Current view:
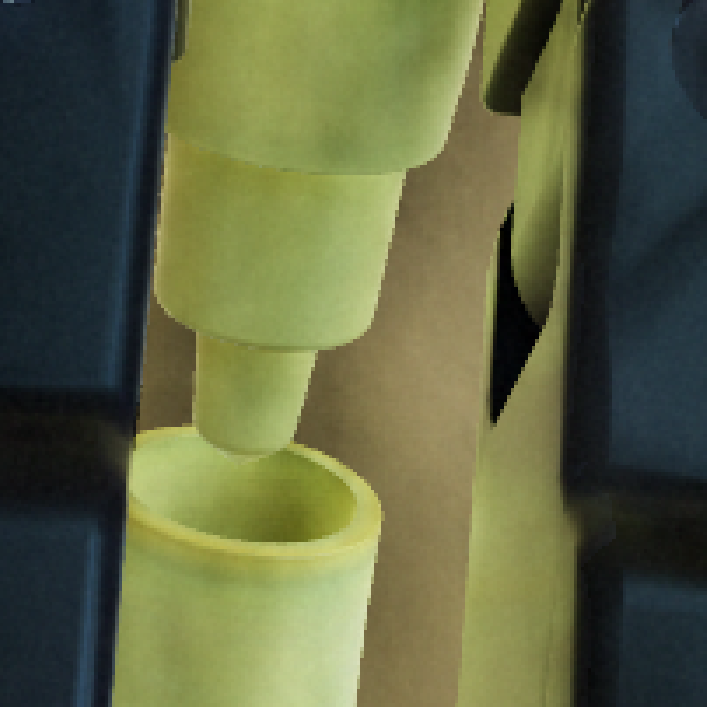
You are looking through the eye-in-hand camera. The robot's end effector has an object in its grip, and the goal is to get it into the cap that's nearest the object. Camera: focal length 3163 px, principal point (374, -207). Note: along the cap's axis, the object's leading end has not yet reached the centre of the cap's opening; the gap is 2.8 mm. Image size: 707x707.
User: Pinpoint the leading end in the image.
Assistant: (237, 466)

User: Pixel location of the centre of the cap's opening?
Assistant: (241, 488)

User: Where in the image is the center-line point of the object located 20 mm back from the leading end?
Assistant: (295, 102)

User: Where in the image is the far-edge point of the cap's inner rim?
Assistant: (249, 440)

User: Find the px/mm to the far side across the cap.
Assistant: 8.1

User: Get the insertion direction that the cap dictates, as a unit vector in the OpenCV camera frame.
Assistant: [-0.18, 0.96, 0.21]

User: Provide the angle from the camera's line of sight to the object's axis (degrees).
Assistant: 64°

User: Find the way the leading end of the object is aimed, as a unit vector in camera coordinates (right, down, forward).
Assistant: [-0.15, 0.96, 0.23]

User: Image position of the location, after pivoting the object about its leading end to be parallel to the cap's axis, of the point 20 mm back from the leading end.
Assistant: (305, 101)

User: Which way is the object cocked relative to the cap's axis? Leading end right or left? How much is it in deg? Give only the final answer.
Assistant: Right, 1°

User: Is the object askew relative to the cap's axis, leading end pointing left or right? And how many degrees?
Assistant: Right, 1°

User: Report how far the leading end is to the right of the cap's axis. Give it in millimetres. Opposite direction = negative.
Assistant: -0.4

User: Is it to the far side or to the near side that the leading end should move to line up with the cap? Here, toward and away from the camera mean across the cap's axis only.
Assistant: Far side

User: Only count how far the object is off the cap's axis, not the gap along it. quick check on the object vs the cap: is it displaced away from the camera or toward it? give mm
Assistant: toward the camera, 3.5 mm
